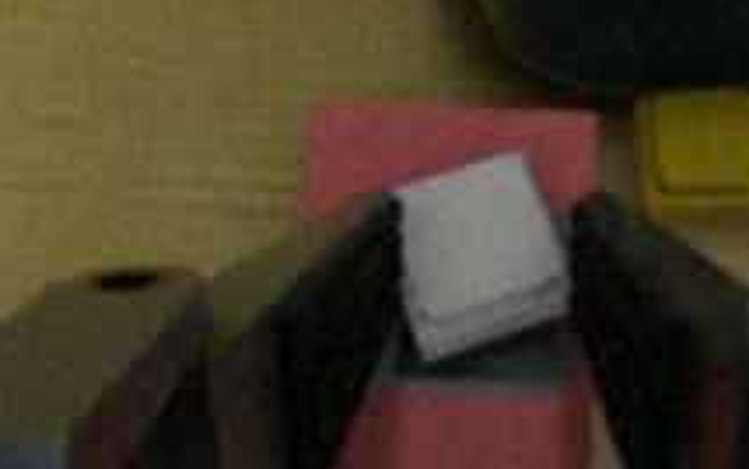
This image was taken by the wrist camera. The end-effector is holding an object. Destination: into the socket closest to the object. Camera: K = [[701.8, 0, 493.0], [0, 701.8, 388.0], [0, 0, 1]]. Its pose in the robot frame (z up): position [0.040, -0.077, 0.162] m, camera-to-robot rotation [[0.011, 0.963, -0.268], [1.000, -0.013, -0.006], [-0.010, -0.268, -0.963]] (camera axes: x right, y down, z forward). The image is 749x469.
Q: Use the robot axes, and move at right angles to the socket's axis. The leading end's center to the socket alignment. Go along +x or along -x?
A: +x
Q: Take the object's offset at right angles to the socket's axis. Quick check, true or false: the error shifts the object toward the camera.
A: False
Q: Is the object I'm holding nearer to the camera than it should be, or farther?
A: It's farther than it should be.
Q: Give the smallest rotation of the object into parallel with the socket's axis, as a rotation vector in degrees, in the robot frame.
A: [1, 0, 0]
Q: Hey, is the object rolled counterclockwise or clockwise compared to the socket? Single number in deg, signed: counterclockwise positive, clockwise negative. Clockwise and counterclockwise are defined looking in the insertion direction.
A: 23.4
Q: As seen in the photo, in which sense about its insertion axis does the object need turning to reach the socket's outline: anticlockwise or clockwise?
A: clockwise
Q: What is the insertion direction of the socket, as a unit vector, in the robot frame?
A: [0.00, 0.00, -1.00]
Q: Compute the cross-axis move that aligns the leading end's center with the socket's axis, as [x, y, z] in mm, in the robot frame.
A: [6.5, 0.5, 0.0]
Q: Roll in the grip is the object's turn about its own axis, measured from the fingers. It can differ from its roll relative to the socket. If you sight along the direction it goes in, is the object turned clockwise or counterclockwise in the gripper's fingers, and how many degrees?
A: Counterclockwise, 21.5 degrees
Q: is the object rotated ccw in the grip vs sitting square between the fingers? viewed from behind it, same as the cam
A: yes
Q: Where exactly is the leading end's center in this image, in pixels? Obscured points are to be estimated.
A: (473, 267)
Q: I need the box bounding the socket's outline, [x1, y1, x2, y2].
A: [387, 224, 559, 383]
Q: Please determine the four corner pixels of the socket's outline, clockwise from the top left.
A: (401, 224), (559, 230), (555, 383), (387, 375)
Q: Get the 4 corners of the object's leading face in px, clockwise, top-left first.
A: (373, 225), (518, 178), (576, 310), (424, 363)
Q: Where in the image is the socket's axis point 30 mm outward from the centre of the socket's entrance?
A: (469, 226)
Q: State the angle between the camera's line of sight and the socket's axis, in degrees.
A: 22.7°
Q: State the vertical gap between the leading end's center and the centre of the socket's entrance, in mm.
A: 1.7 mm
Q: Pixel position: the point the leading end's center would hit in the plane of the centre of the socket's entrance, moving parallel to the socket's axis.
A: (473, 270)
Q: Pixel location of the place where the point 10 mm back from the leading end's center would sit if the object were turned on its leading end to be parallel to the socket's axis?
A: (471, 243)
